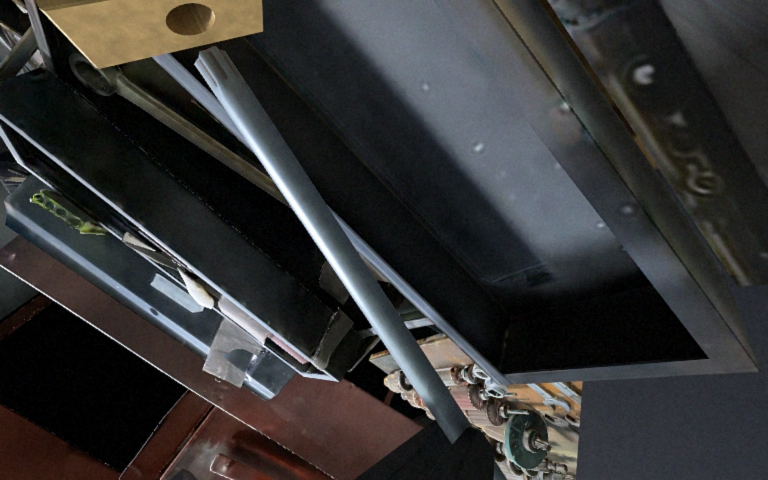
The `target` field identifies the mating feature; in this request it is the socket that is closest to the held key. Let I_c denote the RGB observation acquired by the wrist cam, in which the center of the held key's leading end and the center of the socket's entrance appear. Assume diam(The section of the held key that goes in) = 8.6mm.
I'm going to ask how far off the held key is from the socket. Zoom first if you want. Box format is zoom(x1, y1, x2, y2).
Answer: zoom(110, 0, 300, 190)
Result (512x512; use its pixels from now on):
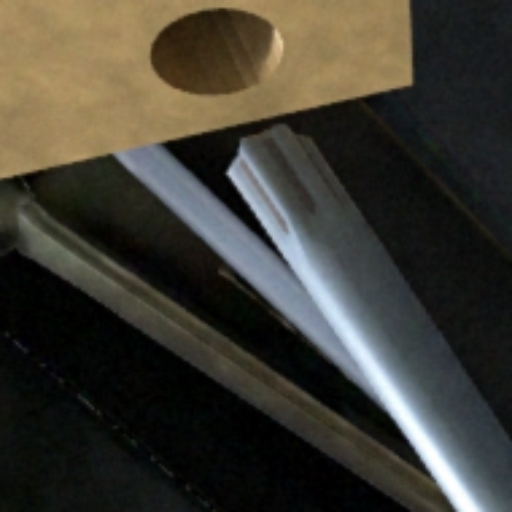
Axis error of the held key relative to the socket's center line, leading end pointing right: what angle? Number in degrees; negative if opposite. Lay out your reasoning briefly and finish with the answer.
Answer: Leading end at (265, 149)
30 mm back along its center line: (445, 419)
If it were straight, that would be at (402, 438)
The difference has a component of 47.4 px right
At about 10.13 px/mm, that's 47.4 / 10.13 = 4.7 mm
Its rear end leans asin(4.7 / 30) = 9° that way, so its leading end points left
So: -9
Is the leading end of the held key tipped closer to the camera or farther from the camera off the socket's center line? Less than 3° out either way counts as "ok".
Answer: ok
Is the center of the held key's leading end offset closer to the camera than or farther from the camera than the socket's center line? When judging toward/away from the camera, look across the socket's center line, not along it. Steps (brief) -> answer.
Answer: Leading end at (265, 149), socket at (218, 54)
Gap along the axis ≈ 8.2 mm
Pushed straight in, it lands at (226, 66)
Its miss has a component of 14.1 px farther from the camera
Scale that way ≈ 7.43 px/mm
Offset = 14.1 / 7.43 = 1.9 mm
So: farther
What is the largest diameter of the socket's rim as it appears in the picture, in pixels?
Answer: 134
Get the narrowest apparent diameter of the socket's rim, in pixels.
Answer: 87
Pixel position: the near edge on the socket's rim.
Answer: (198, 10)
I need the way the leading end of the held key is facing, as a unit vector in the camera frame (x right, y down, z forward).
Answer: [-0.53, -0.83, -0.16]
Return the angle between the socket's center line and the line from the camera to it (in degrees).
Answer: 57
